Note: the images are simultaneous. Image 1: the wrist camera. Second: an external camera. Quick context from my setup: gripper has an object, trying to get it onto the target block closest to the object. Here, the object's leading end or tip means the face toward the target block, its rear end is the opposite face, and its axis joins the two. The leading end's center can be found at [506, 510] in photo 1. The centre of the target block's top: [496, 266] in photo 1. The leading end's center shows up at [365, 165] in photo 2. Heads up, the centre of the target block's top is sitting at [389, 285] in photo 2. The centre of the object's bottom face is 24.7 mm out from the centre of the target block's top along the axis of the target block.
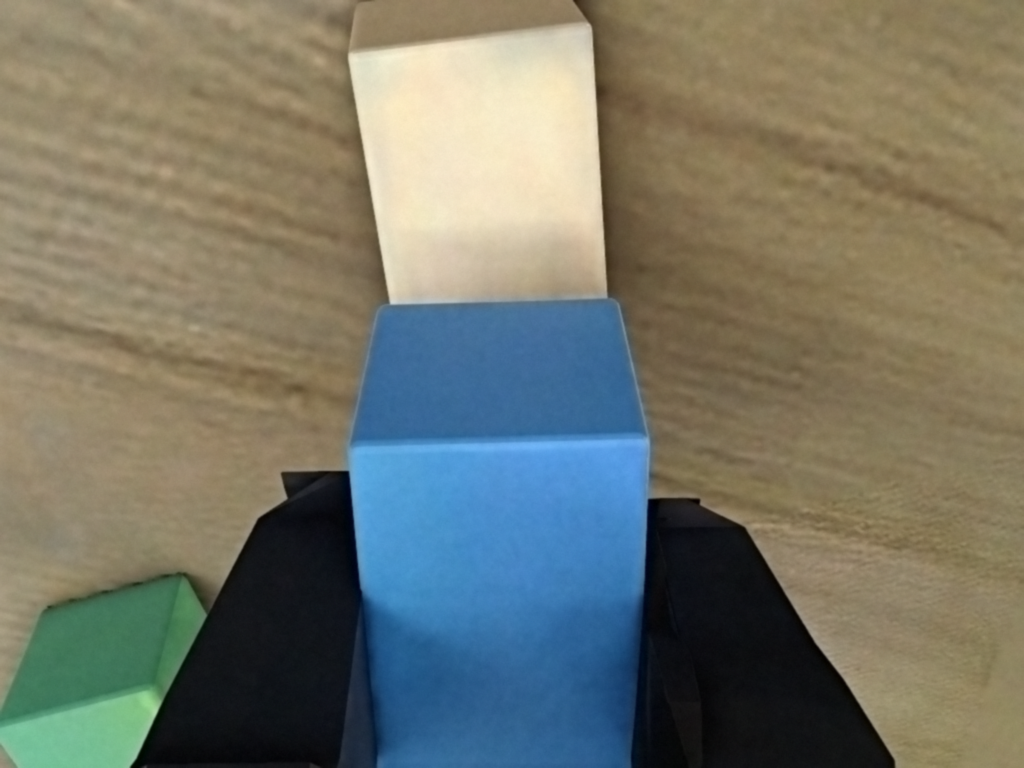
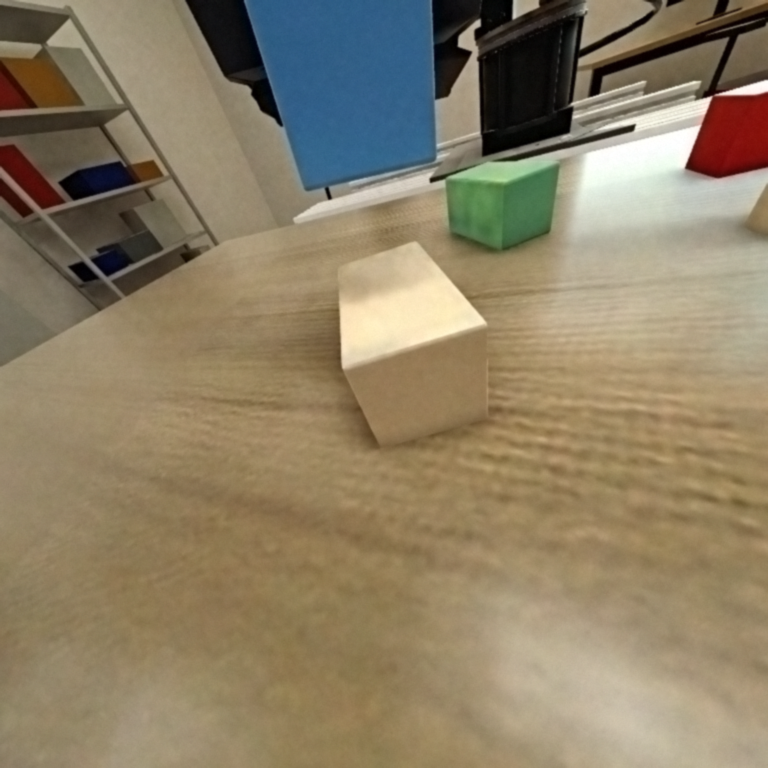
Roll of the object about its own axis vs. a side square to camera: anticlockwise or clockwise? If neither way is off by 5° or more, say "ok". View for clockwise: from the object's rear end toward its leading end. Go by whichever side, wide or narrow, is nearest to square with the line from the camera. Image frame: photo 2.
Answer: ok
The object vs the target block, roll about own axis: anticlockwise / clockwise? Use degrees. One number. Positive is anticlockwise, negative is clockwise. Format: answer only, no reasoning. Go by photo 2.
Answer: -5
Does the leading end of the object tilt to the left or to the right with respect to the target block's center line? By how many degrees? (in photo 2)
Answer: left, 5°
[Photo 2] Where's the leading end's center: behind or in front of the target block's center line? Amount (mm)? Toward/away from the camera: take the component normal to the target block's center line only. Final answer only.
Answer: behind, 22 mm
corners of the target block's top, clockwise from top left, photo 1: [343, 50], [594, 20], [618, 440], [415, 467]
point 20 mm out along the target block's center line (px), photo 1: [509, 336]
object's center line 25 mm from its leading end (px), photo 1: [508, 655]
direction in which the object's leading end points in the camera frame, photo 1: [-0.01, -0.50, 0.87]
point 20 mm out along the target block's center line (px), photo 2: [367, 201]
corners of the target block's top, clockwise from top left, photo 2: [336, 265], [417, 239], [491, 321], [339, 367]
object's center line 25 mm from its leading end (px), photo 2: [339, 15]
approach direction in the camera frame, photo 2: [0.25, 0.70, 0.66]
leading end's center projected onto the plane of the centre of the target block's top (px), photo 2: [388, 257]
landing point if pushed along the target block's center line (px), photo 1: [490, 406]
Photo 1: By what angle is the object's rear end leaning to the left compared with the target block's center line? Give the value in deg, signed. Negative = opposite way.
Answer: +5
